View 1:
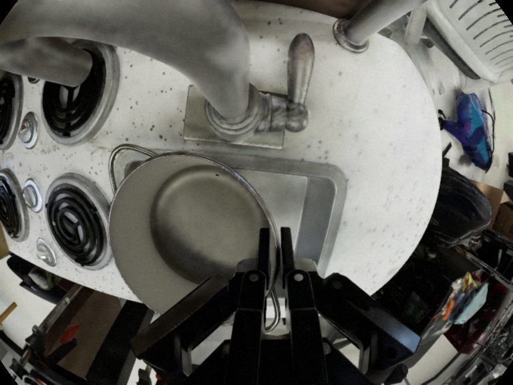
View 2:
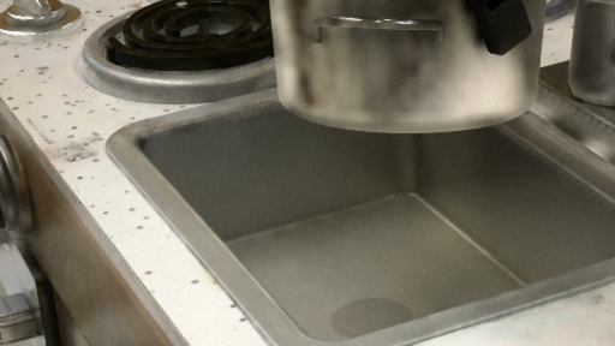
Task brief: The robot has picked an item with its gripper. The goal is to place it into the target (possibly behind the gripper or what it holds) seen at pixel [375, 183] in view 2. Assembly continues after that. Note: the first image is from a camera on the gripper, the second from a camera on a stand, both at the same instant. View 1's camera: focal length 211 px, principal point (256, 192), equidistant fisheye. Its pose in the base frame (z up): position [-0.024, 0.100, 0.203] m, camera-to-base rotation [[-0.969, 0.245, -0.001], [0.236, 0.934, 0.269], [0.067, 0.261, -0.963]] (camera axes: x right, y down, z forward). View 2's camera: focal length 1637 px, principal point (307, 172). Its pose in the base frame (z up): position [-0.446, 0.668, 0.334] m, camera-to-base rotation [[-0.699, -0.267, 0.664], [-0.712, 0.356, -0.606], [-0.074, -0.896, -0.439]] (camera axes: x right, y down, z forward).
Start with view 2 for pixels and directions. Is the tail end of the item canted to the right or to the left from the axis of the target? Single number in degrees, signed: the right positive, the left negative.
3

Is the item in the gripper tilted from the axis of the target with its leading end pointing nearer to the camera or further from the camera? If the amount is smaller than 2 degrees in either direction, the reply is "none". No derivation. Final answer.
nearer

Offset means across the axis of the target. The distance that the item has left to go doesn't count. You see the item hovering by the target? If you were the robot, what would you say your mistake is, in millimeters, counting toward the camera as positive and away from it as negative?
-24.4 mm

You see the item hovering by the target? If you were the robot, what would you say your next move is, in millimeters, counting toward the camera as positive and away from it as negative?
+24.4 mm
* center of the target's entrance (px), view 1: (223, 241)
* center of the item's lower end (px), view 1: (207, 228)
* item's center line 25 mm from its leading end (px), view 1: (197, 236)
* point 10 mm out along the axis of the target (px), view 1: (223, 246)
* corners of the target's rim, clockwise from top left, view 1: (124, 159), (338, 179), (308, 297), (137, 283)
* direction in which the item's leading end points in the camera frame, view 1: [0.08, -0.10, 0.99]
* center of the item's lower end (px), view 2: (406, 111)
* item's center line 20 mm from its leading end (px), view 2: (407, 68)
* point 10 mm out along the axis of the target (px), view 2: (373, 163)
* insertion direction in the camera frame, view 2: [0.07, 0.90, 0.44]
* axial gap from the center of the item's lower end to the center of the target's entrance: 23.6 mm
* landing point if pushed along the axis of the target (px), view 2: (409, 157)
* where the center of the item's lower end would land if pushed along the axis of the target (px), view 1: (210, 218)

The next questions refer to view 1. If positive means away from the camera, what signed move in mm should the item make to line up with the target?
+22.3 mm

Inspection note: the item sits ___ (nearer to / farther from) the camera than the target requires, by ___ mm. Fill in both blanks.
Nearer to, 22.3 mm
